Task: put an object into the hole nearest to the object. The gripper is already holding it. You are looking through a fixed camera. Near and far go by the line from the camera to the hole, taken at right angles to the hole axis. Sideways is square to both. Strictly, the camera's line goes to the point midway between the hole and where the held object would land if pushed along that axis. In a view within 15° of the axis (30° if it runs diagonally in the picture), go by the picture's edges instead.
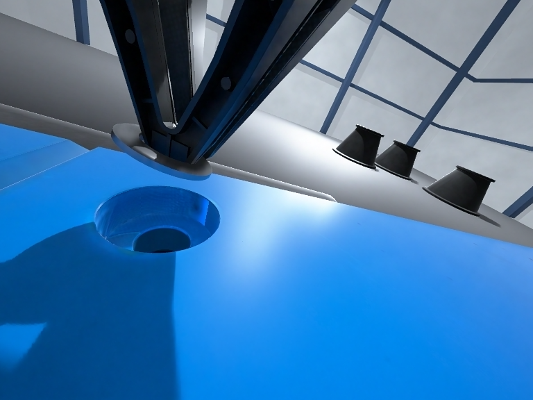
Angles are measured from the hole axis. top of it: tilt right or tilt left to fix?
left
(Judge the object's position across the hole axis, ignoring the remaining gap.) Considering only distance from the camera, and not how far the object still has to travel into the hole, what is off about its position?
It is too far from the camera
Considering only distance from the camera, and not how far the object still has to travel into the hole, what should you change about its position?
Move it closer to the camera
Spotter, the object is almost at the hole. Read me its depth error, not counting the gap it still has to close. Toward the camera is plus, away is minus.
-1.9 mm
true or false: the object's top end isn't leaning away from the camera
false
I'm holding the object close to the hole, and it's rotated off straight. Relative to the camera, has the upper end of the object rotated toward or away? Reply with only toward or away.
away
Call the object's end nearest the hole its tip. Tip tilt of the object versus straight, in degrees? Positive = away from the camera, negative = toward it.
-2°
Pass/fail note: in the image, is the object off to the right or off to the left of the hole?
Off to the left
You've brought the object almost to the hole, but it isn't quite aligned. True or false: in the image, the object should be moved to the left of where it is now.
False
